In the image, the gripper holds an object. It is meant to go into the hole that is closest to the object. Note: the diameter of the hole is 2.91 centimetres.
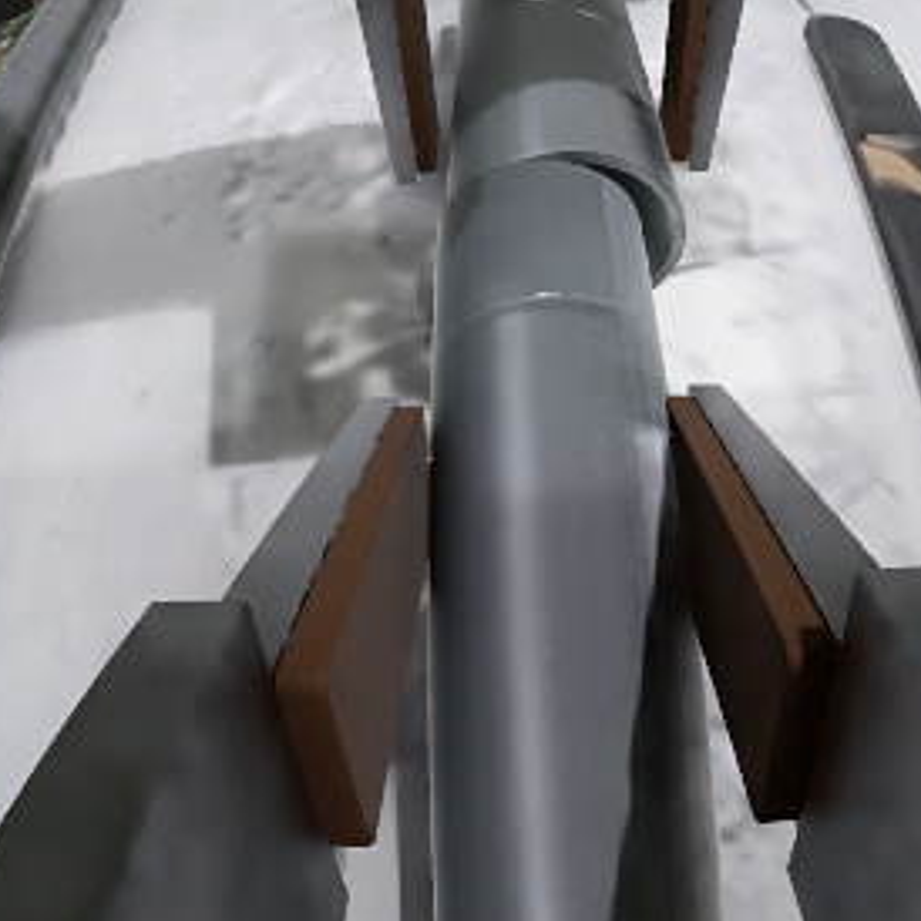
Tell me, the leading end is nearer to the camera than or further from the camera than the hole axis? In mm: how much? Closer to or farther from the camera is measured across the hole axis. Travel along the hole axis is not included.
Nearer, 3.2 mm

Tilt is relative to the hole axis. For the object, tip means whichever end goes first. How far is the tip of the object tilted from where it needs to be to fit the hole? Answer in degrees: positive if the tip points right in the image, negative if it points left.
+2°

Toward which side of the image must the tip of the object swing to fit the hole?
Left

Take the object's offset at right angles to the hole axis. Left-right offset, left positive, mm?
3.6 mm

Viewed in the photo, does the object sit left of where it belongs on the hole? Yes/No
Yes

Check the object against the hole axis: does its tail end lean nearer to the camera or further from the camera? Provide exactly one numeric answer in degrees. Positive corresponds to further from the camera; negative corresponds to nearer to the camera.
1

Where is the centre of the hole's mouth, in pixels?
[566, 242]

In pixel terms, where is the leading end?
[539, 235]

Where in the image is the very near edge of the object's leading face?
[530, 159]

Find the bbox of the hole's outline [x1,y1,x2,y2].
[460, 160, 673, 309]

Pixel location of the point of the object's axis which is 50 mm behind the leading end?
[551, 603]

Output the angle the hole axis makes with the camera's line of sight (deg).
45°

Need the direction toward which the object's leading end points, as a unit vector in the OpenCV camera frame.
[-0.06, -0.92, 0.38]

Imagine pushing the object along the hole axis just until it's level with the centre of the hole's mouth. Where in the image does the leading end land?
[538, 229]

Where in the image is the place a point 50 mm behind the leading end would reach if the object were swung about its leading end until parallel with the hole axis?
[567, 598]
